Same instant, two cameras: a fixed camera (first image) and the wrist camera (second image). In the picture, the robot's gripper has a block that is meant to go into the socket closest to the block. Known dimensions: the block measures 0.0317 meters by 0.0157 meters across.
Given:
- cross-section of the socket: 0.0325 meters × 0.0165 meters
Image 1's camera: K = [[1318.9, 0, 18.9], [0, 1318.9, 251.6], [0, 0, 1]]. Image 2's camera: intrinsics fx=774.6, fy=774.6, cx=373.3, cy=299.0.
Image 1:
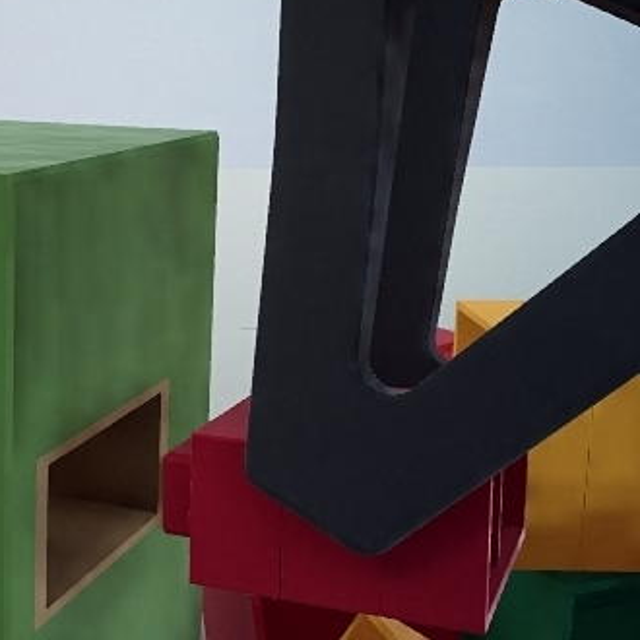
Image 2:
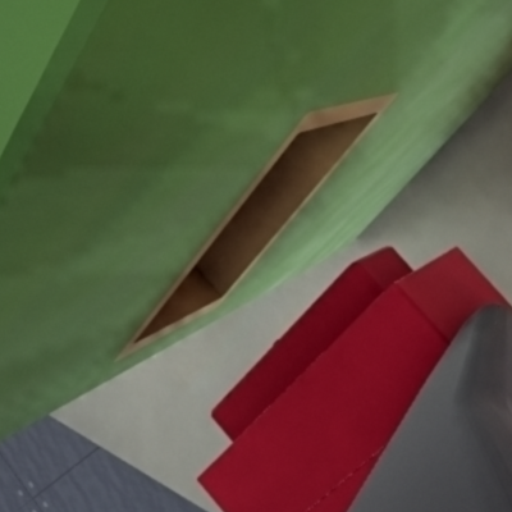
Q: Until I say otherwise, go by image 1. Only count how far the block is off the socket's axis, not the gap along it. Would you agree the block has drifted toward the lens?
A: Yes

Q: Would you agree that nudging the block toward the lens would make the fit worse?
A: Yes

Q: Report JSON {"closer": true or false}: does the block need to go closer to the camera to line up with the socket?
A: {"closer": false}

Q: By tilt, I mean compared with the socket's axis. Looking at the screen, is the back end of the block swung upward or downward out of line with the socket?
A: upward

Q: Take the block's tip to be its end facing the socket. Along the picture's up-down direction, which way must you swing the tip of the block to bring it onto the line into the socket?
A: Upward

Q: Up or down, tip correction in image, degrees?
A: Up 2°

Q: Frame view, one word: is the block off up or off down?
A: up

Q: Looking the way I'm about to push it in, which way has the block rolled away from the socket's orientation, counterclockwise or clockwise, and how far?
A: Clockwise, 3°.

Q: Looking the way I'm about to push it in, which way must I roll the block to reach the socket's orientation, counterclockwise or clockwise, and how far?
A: Counterclockwise, 3°.

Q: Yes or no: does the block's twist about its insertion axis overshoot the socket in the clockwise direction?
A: Yes

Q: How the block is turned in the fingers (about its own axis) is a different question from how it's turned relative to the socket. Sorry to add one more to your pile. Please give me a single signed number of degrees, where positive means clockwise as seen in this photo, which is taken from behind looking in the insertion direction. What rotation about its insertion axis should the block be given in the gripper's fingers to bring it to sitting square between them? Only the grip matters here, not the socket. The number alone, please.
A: 7
